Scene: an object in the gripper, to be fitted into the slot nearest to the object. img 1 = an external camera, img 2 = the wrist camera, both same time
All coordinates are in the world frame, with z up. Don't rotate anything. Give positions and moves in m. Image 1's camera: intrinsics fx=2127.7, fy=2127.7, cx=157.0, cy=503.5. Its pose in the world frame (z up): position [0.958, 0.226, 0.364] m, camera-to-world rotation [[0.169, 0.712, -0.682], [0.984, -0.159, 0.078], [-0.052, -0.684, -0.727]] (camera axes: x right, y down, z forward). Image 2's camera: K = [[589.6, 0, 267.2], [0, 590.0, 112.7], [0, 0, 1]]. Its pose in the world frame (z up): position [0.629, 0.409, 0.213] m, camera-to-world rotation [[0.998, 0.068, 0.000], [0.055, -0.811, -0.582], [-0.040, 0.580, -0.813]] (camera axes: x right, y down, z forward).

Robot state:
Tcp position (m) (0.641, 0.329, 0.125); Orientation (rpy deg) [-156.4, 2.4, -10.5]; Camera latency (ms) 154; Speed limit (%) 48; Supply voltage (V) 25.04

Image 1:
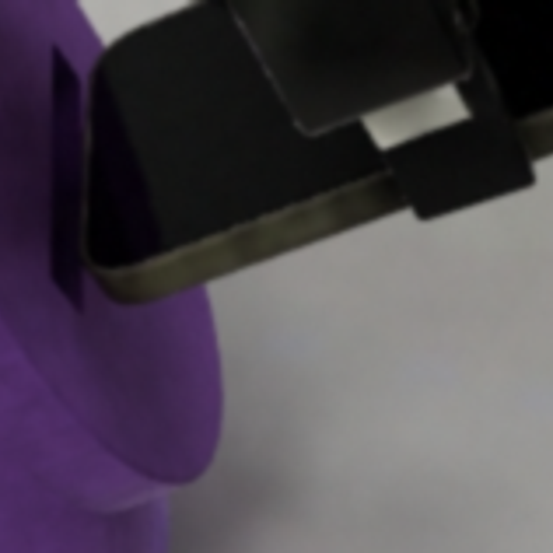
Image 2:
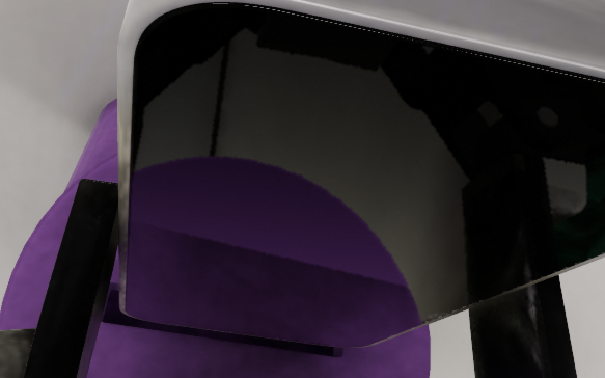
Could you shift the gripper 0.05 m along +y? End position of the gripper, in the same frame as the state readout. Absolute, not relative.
(0.641, 0.379, 0.125)

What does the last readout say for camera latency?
154 ms
